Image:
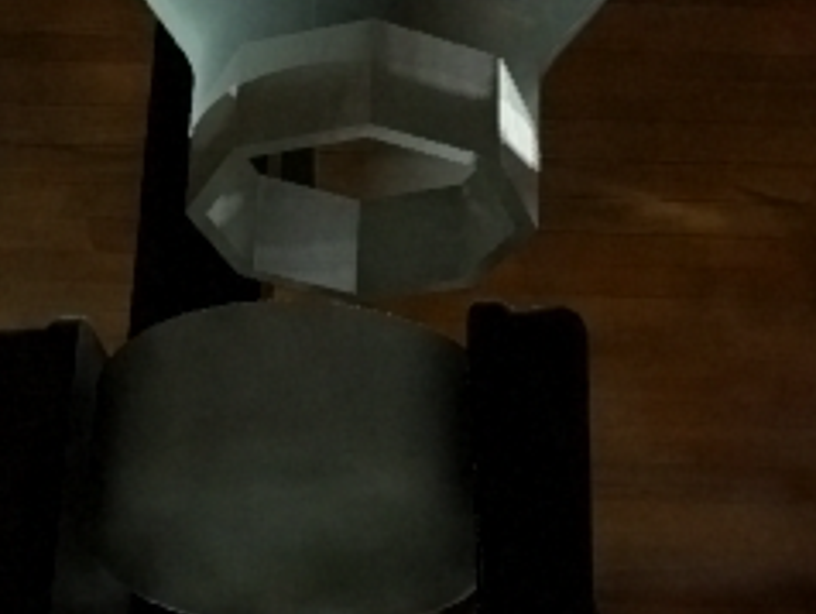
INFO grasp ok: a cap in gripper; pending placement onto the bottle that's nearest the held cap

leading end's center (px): [300, 407]
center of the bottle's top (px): [361, 222]
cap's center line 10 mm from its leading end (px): [294, 533]
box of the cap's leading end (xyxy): [94, 297, 505, 498]
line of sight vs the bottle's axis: 60°
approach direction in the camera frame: [0.04, -0.91, 0.41]
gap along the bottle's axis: 11 mm
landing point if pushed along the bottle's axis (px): [305, 279]
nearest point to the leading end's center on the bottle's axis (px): [357, 357]
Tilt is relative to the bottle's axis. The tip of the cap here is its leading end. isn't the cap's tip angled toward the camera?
no
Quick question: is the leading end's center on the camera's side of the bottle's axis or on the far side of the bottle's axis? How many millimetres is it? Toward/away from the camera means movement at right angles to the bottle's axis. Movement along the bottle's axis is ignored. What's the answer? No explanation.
far side, 9 mm
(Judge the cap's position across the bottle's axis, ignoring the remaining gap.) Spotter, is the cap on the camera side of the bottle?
No
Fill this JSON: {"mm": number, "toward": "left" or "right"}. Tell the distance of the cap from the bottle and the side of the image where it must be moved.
{"mm": 4, "toward": "right"}
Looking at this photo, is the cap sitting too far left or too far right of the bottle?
It's sitting too far left.
